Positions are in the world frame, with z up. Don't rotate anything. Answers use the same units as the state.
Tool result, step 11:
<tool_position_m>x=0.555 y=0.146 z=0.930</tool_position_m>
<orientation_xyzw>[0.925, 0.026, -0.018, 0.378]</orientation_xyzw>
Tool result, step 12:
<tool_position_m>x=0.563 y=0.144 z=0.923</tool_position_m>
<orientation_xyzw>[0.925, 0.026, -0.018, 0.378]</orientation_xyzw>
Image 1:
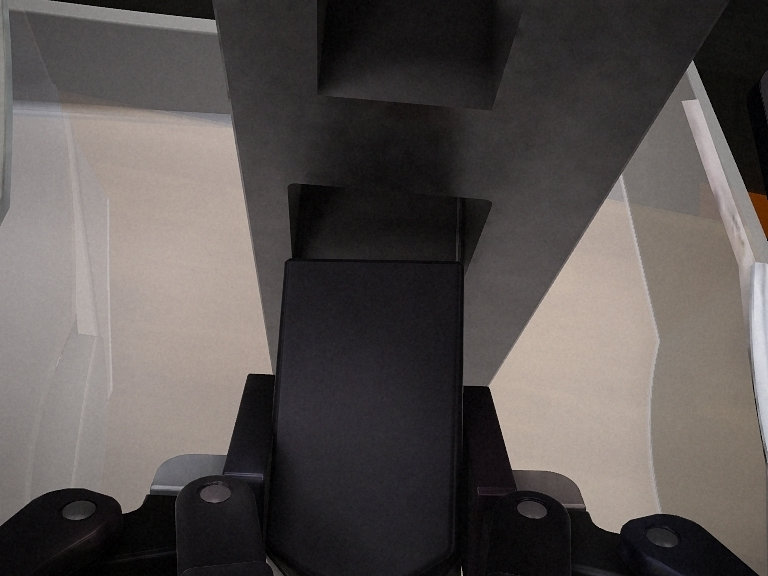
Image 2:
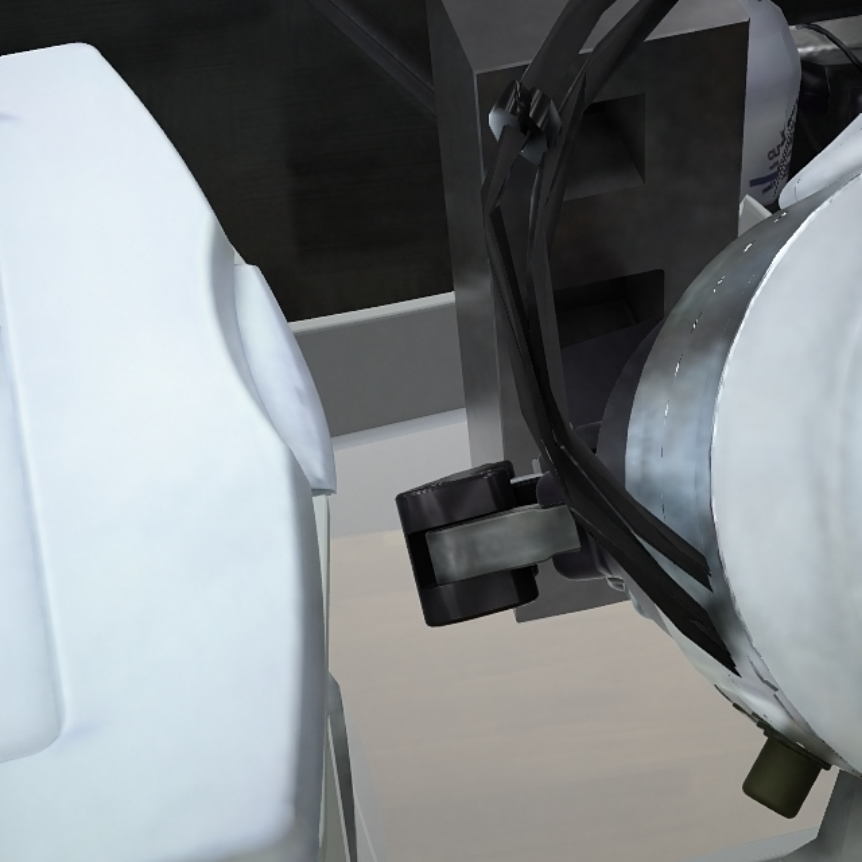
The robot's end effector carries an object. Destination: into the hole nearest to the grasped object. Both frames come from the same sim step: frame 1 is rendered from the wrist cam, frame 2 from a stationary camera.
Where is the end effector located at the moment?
x=0.563 y=0.144 z=0.923
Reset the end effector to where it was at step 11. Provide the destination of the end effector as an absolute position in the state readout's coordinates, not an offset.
x=0.555 y=0.146 z=0.930
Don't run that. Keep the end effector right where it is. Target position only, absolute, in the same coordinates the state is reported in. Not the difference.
x=0.563 y=0.144 z=0.923
